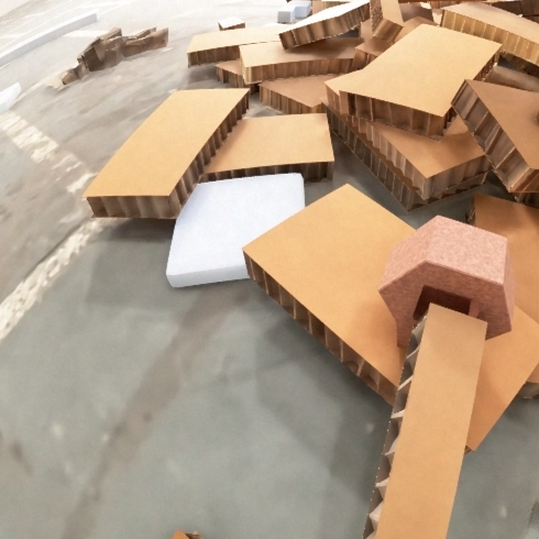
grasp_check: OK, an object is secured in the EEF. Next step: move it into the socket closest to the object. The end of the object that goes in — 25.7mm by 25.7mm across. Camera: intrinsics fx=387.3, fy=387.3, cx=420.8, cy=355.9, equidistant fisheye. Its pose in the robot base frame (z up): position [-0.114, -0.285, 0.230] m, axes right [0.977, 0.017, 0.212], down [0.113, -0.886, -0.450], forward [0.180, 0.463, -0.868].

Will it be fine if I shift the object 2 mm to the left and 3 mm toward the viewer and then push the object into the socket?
Not yet. Tilt the object's tail end 10° toward the viewer, pivoting on its leading end. Roll it 6° anticlockwise, as seen from its tail end. Then make that move, and slide it straight in.
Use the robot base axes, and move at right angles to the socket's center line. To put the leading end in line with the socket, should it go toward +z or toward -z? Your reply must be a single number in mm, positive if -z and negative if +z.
-2
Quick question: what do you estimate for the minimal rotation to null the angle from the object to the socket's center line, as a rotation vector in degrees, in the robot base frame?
[-10, 2, -1]
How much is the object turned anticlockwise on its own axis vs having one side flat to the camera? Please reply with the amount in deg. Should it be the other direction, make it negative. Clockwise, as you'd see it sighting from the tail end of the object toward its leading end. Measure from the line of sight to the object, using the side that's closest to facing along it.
-15
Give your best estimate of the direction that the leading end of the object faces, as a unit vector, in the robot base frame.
[0.16, 0.97, 0.18]
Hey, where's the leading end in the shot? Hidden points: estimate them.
[448, 323]
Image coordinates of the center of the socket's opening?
[446, 311]
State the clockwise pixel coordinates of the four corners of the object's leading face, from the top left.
[430, 302], [487, 322], [464, 340], [413, 324]
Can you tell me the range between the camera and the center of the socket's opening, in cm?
17.0 cm
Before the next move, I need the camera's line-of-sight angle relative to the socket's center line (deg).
53°
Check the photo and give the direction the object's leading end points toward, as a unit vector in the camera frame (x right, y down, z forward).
[0.21, -0.92, 0.32]
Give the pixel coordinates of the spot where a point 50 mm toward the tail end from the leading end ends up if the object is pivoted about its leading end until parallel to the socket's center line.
[427, 430]
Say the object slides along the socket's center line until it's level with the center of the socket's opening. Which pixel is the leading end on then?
[450, 315]
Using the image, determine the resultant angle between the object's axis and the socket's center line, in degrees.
10°
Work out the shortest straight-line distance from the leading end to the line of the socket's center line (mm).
3 mm
